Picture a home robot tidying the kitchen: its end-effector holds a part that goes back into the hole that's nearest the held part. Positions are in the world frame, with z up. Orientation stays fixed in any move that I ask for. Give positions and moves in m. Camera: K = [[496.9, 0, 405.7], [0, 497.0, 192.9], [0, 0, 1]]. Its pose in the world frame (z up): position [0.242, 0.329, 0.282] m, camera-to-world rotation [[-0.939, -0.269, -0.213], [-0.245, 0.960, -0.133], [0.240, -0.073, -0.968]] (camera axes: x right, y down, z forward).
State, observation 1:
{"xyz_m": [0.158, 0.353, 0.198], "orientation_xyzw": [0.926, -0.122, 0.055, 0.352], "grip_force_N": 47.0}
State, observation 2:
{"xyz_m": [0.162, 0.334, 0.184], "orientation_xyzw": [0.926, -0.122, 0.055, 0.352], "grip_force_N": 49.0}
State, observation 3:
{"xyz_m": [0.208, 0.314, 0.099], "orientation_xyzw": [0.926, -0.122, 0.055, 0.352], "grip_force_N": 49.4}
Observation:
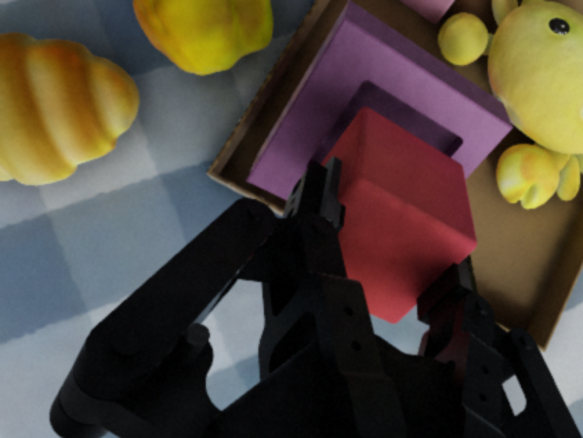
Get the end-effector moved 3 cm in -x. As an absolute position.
[0.178, 0.314, 0.099]
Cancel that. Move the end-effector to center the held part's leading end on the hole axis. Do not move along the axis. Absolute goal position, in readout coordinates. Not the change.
[0.209, 0.311, 0.101]
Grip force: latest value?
49.4 N
